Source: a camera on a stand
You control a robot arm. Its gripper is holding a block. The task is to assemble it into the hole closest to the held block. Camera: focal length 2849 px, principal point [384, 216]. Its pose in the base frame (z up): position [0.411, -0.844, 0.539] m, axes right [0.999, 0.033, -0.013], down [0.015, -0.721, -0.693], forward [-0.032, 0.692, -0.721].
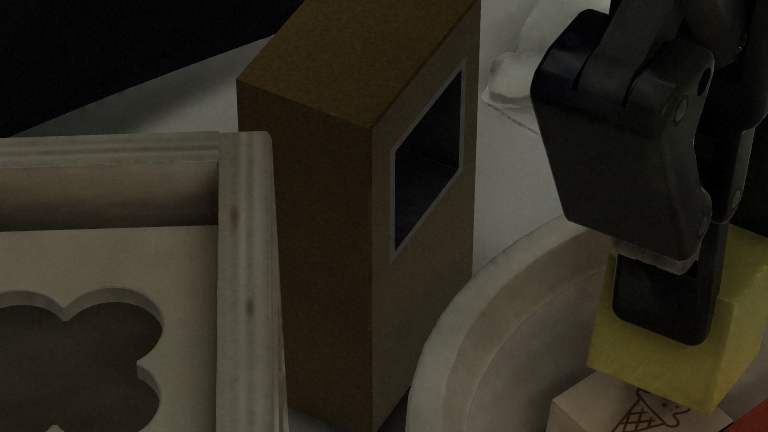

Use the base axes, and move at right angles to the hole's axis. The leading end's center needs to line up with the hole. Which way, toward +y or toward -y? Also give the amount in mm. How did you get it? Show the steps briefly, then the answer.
Move toward the bottom of the picture ≈ -9.6 mm, along [-0.34, -0.67, -0.65]
Move away from the viewer ≈ 10.1 mm, along [0.30, 0.58, -0.76]
y: -9.6 × -0.67 + 10.1 × 0.58 = 12.3 mm
So: +y, 12.3 mm
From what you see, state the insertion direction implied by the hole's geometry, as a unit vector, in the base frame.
[-0.89, 0.45, 0.00]
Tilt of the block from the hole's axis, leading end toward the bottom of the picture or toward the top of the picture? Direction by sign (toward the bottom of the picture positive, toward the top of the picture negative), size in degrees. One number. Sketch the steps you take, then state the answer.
Leading end at [623, 280]
20 mm back along its center line: [706, 312]
If it were straight, that would be at [706, 312]
The difference has a component of 0.4 px toward the bottom of the picture
At about 4.57 px/mm, that's 0.4 / 4.57 = 0.1 mm
Its rear end leans asin(0.1 / 20) = 0° that way
So: 0
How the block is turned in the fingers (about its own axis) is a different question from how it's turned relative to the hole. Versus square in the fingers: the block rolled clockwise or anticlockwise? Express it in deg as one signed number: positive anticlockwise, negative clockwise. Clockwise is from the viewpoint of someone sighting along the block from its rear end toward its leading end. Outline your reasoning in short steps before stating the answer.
Across its leading end, its midline runs from [611, 336] to [635, 223]
Square in the fingers, that would run from [616, 330] to [630, 229]
So it's rolled about 10° clockwise
So: -10
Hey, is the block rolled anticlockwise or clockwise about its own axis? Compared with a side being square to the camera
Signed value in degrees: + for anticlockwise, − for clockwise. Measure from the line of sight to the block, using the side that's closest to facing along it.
33
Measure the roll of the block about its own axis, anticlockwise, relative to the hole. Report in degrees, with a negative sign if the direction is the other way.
-15
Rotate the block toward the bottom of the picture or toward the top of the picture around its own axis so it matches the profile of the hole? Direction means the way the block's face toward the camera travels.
Down
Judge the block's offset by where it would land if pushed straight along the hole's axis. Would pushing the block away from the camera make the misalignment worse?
No
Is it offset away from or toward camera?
Toward
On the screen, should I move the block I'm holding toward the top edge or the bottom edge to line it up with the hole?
top
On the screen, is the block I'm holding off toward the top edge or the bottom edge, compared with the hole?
bottom
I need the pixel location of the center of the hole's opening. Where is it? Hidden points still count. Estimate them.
[428, 160]
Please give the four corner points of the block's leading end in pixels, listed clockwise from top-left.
[662, 195], [638, 306], [584, 366], [607, 253]
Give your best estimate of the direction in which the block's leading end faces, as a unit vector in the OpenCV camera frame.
[-0.88, -0.35, 0.34]
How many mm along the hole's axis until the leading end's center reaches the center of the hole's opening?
56.6 mm
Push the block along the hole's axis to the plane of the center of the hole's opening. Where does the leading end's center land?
[399, 194]
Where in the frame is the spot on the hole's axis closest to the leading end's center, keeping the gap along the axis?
[649, 244]
